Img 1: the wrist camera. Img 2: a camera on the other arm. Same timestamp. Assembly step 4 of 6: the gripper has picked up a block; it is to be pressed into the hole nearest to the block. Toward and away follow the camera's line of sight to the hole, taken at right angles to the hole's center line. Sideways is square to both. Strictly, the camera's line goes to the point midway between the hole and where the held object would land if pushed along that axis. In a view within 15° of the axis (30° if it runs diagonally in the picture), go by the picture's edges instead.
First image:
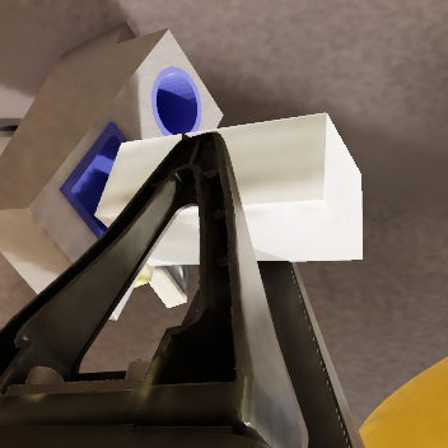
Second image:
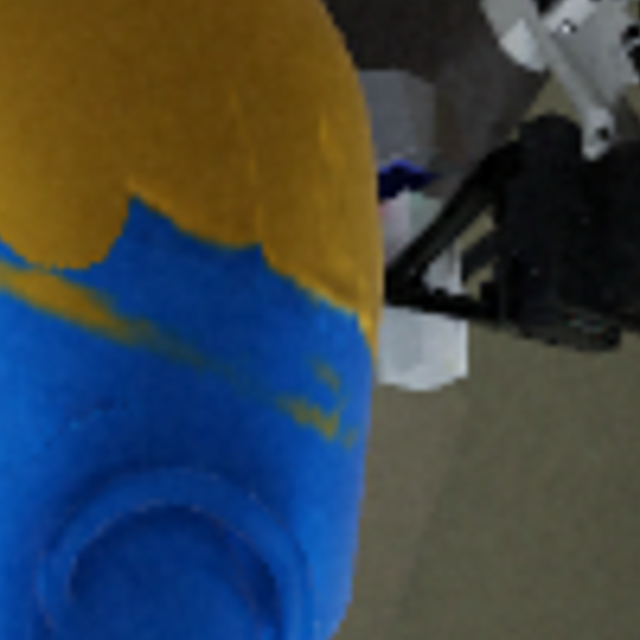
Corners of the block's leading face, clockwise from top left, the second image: (363, 212), (406, 190), (454, 205), (411, 226)
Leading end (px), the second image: (409, 209)
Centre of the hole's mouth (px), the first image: (120, 195)
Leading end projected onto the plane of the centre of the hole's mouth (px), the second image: (402, 179)
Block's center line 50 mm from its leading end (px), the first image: (287, 193)

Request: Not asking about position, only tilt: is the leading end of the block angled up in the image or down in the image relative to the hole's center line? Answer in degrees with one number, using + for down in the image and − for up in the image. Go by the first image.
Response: 0
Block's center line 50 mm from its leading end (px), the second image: (416, 334)
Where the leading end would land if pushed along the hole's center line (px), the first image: (109, 204)

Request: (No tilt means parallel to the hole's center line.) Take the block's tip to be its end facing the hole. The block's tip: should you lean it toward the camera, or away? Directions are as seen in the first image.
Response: away

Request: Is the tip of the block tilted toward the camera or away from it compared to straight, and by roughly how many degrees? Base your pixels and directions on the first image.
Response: Toward the camera, 9°

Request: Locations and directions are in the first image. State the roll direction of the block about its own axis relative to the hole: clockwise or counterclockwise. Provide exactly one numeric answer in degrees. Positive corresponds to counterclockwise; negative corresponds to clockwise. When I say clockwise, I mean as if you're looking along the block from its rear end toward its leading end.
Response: 13

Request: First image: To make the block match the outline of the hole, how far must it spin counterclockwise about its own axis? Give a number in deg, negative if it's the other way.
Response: -13
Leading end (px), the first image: (136, 202)

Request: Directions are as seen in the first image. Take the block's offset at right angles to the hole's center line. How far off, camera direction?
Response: 4.8 mm too close to the camera.

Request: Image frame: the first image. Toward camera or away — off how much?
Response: 4.8 mm toward the camera.
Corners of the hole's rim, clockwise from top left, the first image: (113, 132), (161, 199), (126, 262), (71, 190)

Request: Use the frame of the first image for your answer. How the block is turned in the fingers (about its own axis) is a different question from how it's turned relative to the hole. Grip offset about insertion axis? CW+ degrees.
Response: -6°

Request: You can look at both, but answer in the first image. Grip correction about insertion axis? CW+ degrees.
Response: +6°
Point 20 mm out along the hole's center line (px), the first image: (164, 191)

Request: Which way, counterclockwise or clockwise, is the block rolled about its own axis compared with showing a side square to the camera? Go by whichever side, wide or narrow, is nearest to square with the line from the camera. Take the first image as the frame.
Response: Clockwise
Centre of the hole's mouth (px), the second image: (390, 184)
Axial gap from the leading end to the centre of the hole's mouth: 12.3 mm
